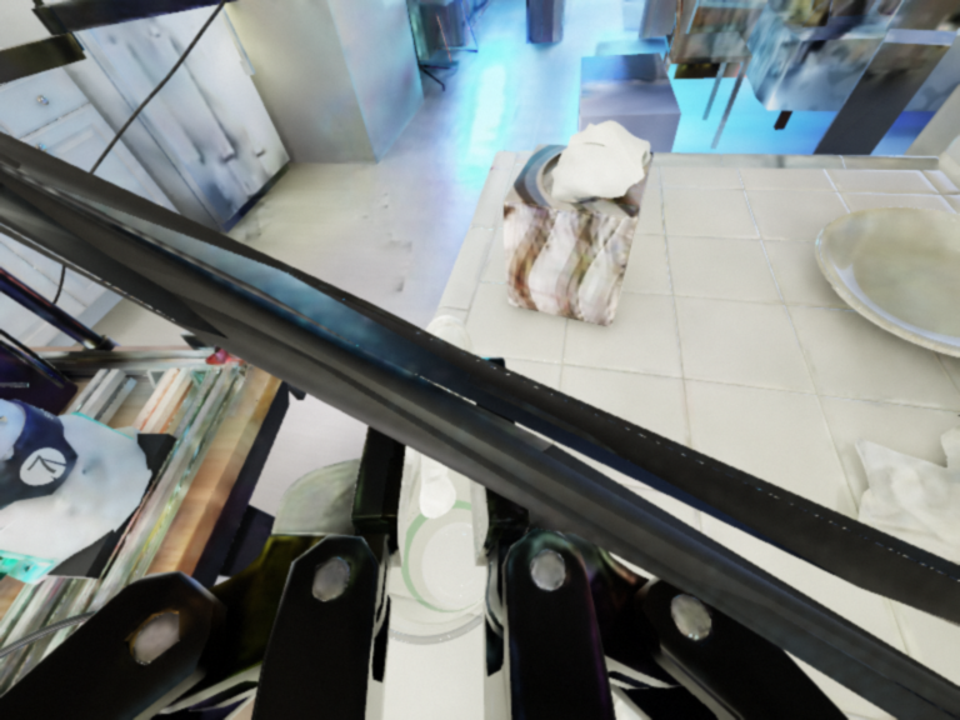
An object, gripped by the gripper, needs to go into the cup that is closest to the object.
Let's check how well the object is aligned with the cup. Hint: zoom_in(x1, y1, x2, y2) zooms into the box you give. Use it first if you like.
zoom_in(160, 280, 600, 720)
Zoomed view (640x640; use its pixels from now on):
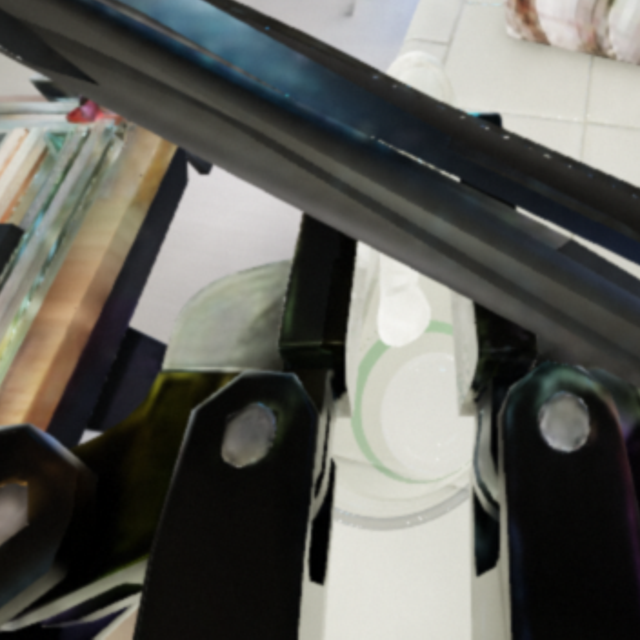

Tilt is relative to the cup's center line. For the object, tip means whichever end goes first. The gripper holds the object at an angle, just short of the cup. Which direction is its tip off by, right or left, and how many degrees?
Left, 12 degrees

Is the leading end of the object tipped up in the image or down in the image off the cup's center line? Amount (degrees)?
2° up

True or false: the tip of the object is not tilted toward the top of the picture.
False

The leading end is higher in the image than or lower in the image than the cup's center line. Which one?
Higher

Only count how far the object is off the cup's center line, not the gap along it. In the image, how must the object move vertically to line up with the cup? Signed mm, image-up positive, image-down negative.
-5.4 mm
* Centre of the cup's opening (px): (393, 361)
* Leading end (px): (394, 344)
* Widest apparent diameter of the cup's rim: 283 px
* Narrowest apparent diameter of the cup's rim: 247 px
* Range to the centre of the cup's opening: 21.2 cm
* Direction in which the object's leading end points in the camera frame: [-0.13, 0.56, 0.82]
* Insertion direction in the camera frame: [0.09, 0.59, 0.80]
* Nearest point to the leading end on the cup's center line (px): (393, 361)
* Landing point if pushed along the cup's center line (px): (394, 344)
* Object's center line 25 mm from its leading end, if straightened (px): (378, 324)
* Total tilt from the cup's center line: 13°
